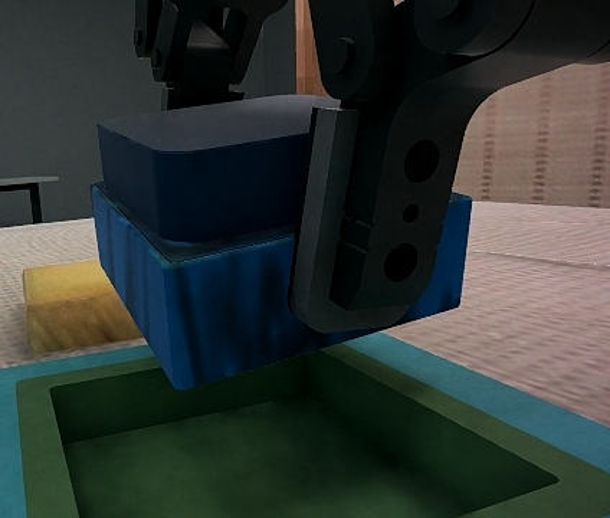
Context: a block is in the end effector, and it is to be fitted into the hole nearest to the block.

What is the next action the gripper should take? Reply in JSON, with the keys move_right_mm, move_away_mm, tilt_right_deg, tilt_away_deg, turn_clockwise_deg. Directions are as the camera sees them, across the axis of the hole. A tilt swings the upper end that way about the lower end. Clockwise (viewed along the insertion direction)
{"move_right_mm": -2.1, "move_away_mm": -37.9, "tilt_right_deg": 0, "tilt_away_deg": 11, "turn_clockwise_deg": 0}
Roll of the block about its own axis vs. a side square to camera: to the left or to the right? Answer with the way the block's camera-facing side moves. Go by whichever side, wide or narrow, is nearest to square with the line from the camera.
right
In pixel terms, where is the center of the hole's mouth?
(248, 427)
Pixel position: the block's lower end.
(253, 285)
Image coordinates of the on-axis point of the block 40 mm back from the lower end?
(248, 119)
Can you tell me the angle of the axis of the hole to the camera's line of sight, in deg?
62°
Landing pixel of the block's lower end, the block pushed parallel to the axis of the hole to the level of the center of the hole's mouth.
(256, 354)
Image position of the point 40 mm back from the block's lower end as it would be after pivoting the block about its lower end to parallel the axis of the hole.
(247, 118)
